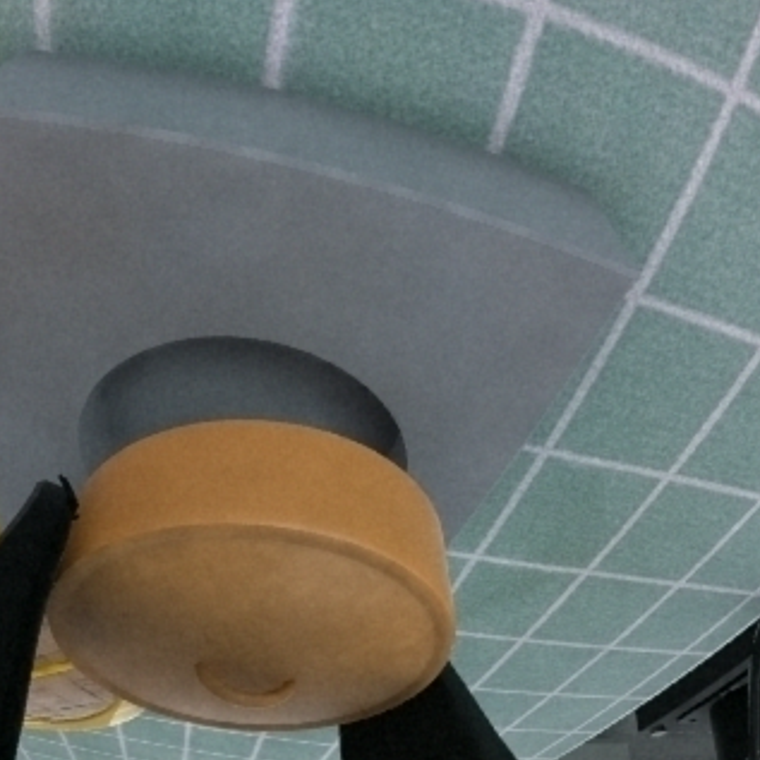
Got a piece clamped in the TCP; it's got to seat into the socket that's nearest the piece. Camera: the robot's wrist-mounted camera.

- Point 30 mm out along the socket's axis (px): (216, 609)
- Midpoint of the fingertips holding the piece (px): (230, 594)
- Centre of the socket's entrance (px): (239, 469)
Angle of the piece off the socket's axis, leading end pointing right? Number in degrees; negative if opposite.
-2
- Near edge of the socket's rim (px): (255, 338)
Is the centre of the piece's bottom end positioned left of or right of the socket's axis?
Right
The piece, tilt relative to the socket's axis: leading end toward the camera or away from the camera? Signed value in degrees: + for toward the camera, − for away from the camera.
-4
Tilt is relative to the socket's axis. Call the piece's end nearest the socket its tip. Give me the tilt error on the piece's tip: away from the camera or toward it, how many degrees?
Away from the camera, 4°
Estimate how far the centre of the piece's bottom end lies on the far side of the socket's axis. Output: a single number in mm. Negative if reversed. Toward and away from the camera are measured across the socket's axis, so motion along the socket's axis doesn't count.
-2.8
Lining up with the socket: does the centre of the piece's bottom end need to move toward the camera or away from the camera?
Away
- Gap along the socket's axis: 21.5 mm
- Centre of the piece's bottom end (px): (255, 560)
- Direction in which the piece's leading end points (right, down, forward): [0.06, -0.70, 0.71]
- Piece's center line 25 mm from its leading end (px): (244, 698)
